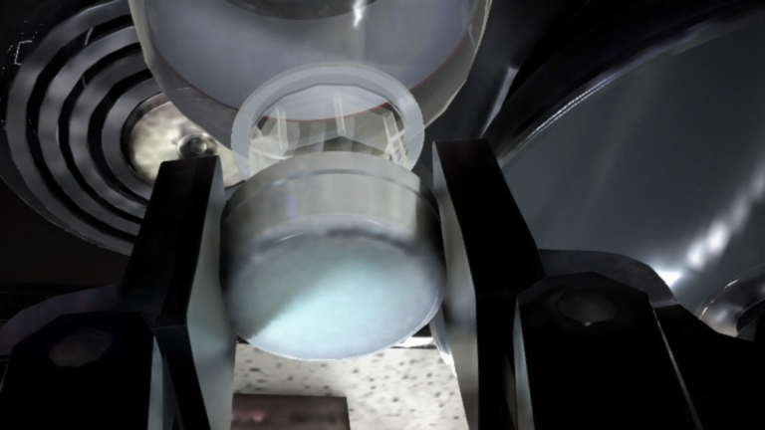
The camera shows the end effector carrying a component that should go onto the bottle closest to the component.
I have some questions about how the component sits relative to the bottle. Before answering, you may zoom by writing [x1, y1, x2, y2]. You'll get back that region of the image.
[60, 30, 460, 430]
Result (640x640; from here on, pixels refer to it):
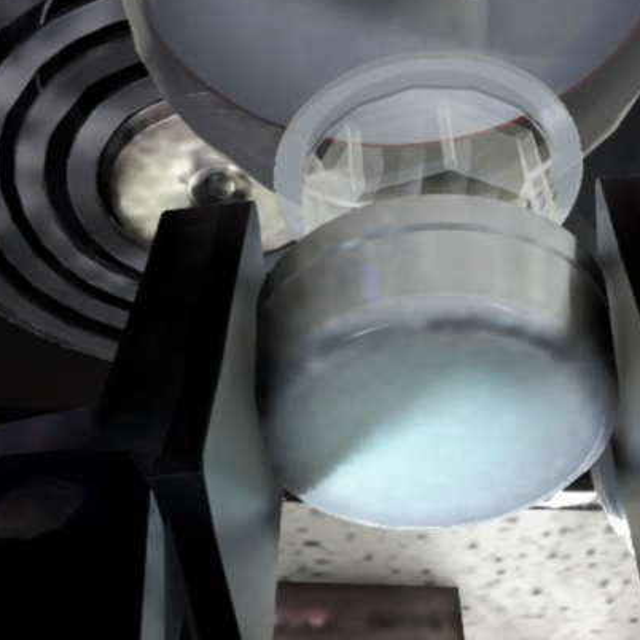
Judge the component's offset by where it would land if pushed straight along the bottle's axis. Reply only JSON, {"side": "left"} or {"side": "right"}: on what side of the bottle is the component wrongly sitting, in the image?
{"side": "left"}
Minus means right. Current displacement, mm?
1 mm
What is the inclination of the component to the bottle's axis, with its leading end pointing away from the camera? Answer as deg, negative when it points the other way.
0
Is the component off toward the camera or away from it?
toward
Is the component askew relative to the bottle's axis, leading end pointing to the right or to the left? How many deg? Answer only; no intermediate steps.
Right, 1 degree
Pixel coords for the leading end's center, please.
(431, 319)
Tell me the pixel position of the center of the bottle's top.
(436, 255)
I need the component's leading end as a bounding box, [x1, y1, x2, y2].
[253, 191, 606, 426]
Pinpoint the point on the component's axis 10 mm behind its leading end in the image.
(439, 419)
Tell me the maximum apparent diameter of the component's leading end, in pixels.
355 px
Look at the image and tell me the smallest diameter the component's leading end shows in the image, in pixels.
233 px
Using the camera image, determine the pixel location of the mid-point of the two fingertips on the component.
(434, 296)
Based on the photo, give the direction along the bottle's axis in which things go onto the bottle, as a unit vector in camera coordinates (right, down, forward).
[-0.13, -0.73, 0.67]
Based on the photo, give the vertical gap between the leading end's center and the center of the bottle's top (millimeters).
12 mm
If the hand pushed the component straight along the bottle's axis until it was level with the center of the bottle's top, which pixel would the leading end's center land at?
(419, 212)
